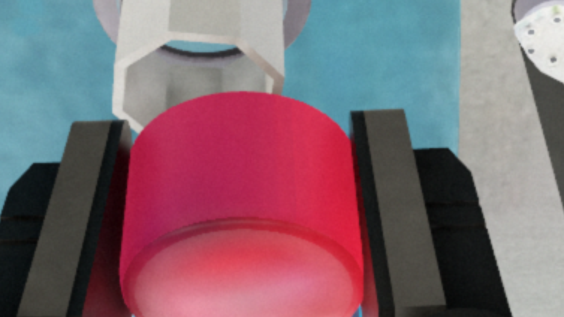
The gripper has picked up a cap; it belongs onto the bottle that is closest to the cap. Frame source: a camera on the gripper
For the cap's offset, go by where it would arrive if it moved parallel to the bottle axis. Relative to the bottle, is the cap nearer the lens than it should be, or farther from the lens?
Farther
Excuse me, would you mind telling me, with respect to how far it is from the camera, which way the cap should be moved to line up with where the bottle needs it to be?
Nearer the camera
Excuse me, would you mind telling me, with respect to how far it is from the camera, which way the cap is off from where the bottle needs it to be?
Too far from the camera
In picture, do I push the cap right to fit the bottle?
No
